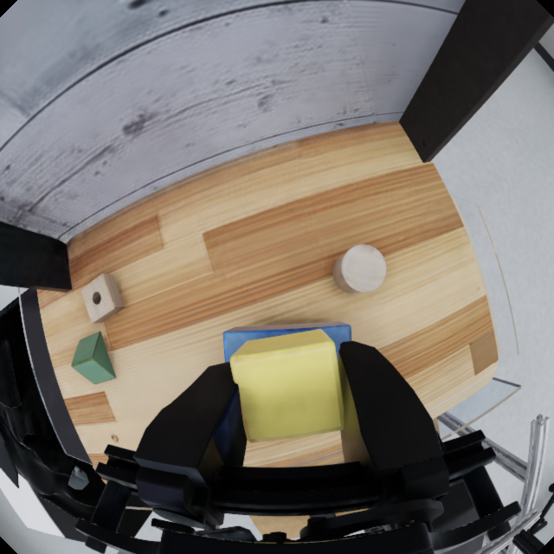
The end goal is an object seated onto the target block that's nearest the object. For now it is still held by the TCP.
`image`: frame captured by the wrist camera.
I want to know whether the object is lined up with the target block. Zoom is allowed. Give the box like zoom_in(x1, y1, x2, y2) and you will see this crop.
zoom_in(130, 190, 400, 460)
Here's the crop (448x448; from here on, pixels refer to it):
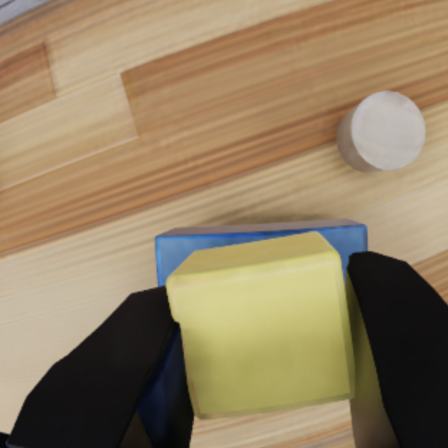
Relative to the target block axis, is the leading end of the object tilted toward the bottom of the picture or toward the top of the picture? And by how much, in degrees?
1.1° up
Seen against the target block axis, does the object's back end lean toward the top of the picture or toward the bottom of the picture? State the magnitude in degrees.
1.1° down
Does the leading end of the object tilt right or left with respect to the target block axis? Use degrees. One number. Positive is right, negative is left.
0.7
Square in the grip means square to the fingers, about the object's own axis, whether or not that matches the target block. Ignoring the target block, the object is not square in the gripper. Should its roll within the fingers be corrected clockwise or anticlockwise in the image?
Clockwise
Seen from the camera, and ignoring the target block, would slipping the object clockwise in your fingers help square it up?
Yes
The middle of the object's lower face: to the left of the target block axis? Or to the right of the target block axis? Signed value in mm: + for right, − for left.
0.4
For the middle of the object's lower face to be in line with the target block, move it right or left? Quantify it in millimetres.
0.4 mm left
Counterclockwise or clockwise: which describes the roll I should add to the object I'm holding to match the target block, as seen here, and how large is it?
Clockwise, 6.5°.
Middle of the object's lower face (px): (265, 299)
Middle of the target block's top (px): (263, 281)
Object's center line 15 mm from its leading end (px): (264, 319)
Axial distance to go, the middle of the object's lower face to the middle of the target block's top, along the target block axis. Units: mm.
Unclear from nearly end-on: roughly 10 to 23 mm. A side view would help.
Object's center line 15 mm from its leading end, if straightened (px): (265, 317)
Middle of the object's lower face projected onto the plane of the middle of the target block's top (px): (264, 283)
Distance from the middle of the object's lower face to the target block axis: 0.6 mm
